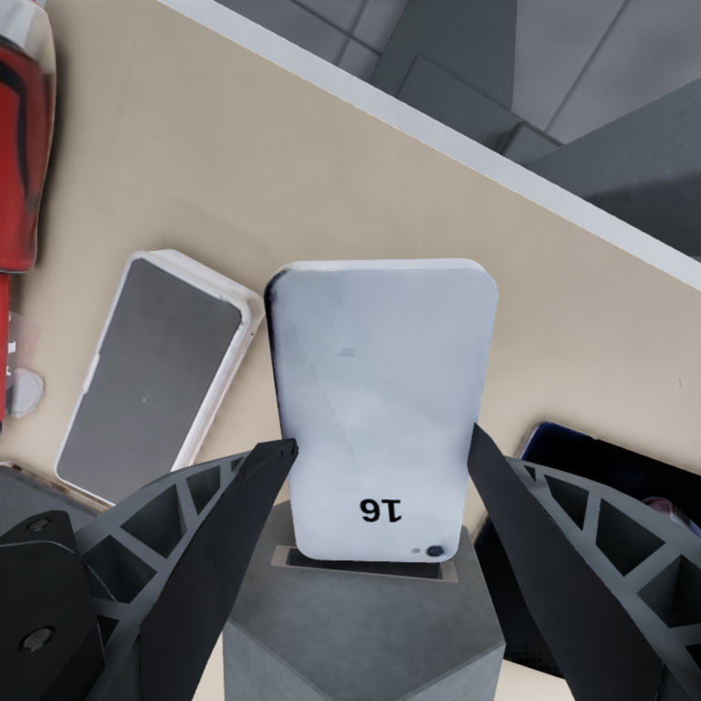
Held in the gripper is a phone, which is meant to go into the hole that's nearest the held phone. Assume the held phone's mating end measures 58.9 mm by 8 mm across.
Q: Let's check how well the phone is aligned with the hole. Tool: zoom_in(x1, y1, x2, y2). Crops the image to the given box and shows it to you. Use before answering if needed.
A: zoom_in(210, 160, 640, 590)
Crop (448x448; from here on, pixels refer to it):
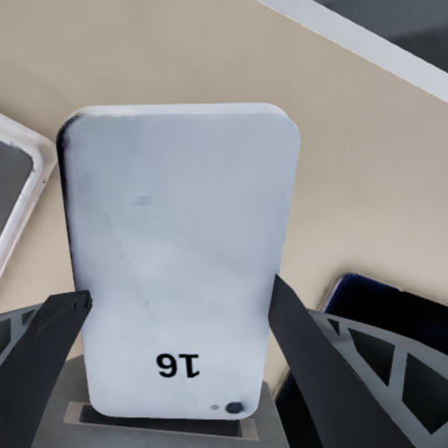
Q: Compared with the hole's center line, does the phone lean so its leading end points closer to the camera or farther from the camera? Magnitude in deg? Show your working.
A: If it were straight, the phone would be seen about 48° from end-on
It's seen about 35° from end-on
Its back end leans 48 - 35 = 13° closer to the camera, so its leading end points farther from the camera
Answer: Farther, 13 degrees
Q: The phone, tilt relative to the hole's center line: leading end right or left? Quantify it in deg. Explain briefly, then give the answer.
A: Leading end at [172, 408]
50 mm back along its center line: [173, 305]
If it were straight, that would be at [184, 285]
The difference has a component of 9.4 px left
At about 3.11 px/mm, that's 9.4 / 3.11 = 3.0 mm
Its back end leans asin(3.0 / 50) = 3° that way, so its leading end points right
Answer: Right, 3 degrees
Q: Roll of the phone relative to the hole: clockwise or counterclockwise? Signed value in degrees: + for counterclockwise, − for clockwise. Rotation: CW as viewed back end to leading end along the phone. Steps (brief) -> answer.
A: Across its leading end, its midline runs from [103, 407] to [242, 410]
Matched to the hole, that would run from [103, 406] to [243, 411]
So it's rolled about 1° counterclockwise
Answer: 1
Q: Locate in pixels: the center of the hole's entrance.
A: [160, 420]
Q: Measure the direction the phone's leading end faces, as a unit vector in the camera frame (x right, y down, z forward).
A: [0.03, 0.88, 0.47]
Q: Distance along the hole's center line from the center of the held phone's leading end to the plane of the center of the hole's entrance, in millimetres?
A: 5.7 mm
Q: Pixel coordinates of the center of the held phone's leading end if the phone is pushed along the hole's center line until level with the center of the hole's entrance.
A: [171, 421]
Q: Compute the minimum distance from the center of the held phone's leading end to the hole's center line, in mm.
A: 4.2 mm
